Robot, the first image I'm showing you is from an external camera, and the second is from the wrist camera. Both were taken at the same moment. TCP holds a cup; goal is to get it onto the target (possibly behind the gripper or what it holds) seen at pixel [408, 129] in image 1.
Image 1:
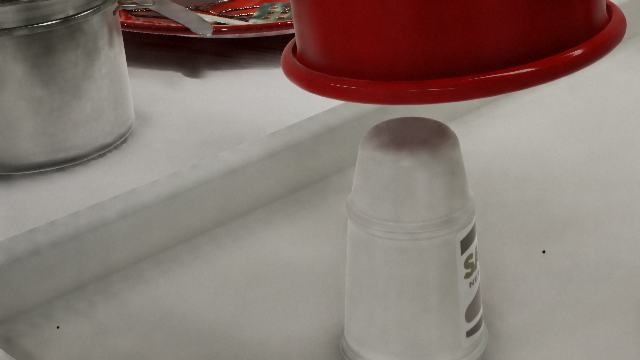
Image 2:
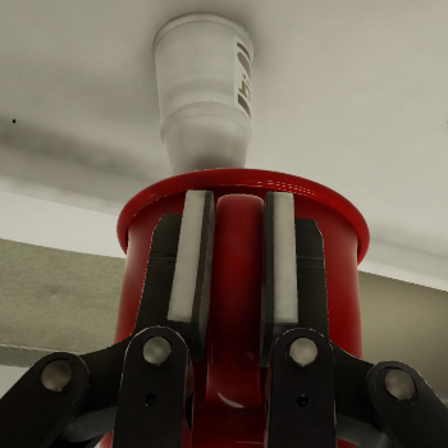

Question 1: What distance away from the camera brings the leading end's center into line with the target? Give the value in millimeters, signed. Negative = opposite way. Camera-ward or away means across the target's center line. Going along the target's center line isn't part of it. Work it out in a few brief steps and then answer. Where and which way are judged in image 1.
Image 1: leading end at [450, 49], target at [408, 129]
Image 2: leading end at [243, 236], target at [208, 183]
Let g be the gap along the axis, d the offset away from image 1's camera, and s the offset to the right in image 1
s ≈ 12.1 mm
In image 1 it looks 21.2 mm out along the axis: 0.92 g + 0.39 d - 0.01 s = 21.2
In image 2 it looks 19.8 mm out along the axis: 0.84 g - 0.53 d - 0.13 s = 19.8
Solving: g = 24.1 mm, d = -2.2 mm
Final answer: 2.2
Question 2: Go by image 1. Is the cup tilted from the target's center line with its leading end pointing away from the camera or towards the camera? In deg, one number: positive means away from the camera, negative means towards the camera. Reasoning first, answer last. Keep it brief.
Leading end at [450, 49]
10 mm back along its center line: [446, 13]
If it were straight, that would be at [450, 13]
The difference has a component of 0.5 px away from the camera
At about 1.14 px/mm, that's 0.5 / 1.14 = 0.4 mm
Its rear end leans asin(0.4 / 10) = 2° that way, so its leading end points towards the camera
Final answer: -2
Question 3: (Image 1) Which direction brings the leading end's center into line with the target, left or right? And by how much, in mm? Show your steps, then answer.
Leading end at [450, 49], target at [408, 129]
Gap along the axis ≈ 24.1 mm
Pushed straight on, it lands at [452, 131]
Its miss has a component of 43.3 px right
Scale that way ≈ 3.58 px/mm
Offset = 43.3 / 3.58 = 12.1 mm
Final answer: 12.1 mm left
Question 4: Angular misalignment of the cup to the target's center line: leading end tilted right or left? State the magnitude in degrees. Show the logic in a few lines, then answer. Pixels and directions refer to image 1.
Leading end at [450, 49]
10 mm back along its center line: [446, 13]
If it were straight, that would be at [450, 13]
The difference has a component of 3.3 px left
At about 3.78 px/mm, that's 3.3 / 3.78 = 0.9 mm
Its rear end leans asin(0.9 / 10) = 5° that way, so its leading end points right
Final answer: 5° right
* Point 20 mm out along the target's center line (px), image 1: [406, 62]
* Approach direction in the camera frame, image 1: [0.06, 0.90, 0.43]
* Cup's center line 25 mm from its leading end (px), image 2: [240, 298]
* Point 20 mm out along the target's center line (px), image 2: [209, 228]
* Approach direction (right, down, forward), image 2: [-0.07, -0.87, 0.50]
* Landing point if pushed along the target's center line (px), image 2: [239, 182]
